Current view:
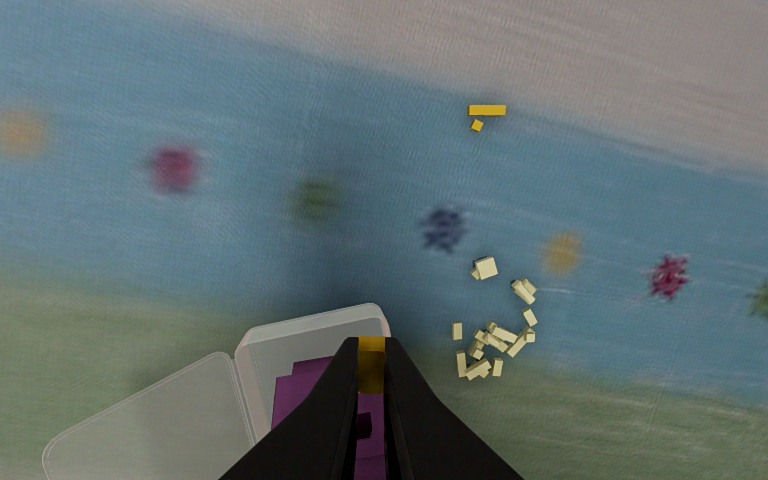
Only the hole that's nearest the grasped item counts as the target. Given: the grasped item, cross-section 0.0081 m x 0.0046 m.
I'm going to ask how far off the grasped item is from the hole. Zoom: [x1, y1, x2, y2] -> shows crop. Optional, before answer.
[270, 240, 510, 480]
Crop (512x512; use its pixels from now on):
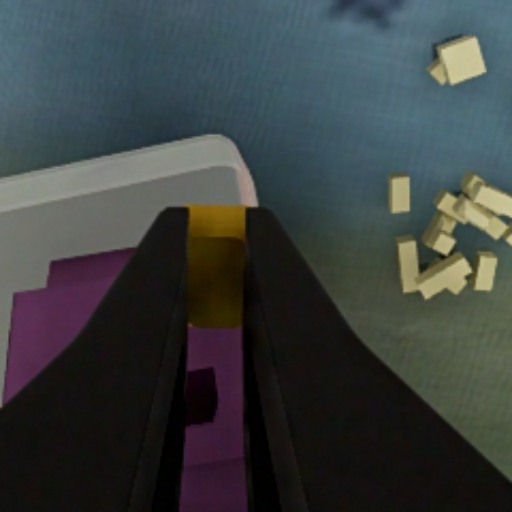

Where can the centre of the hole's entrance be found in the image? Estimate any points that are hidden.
(174, 400)

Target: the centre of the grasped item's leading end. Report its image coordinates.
(215, 317)

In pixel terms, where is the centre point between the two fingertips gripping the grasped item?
(216, 246)

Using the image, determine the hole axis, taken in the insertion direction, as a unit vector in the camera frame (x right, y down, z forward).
[0.08, 0.87, 0.49]

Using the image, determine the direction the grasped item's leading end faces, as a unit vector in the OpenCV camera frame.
[-0.03, 0.88, 0.48]

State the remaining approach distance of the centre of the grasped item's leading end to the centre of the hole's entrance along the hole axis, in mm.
24 mm

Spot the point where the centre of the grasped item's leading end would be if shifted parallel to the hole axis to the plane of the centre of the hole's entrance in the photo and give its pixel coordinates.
(232, 440)

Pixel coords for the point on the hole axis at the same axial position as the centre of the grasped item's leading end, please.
(153, 279)

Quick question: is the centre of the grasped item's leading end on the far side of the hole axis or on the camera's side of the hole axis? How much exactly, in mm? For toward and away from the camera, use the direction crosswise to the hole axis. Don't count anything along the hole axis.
8 mm to the camera's side

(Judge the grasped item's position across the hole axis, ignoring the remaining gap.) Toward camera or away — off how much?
8 mm toward the camera.

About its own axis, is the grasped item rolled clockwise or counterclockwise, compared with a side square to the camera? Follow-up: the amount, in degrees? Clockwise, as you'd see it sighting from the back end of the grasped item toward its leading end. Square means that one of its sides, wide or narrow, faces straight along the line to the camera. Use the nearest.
1 degree clockwise

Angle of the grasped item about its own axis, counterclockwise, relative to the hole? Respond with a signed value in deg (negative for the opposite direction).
-8

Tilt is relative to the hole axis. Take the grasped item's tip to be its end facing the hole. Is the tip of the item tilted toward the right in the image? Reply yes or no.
no
